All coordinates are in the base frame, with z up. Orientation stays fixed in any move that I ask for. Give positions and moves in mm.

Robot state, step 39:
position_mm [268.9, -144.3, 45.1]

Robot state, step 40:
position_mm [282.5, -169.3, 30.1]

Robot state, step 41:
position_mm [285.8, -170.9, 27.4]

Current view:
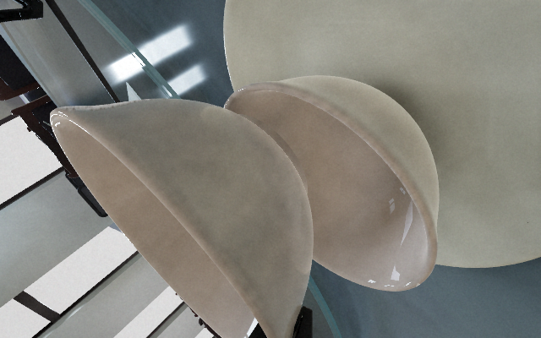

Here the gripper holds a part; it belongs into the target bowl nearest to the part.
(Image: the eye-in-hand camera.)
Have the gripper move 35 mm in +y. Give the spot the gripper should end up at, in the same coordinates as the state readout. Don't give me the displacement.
[285.8, -135.9, 27.4]
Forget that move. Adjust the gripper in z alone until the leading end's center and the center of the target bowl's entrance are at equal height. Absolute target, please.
[285.8, -170.9, 22.0]
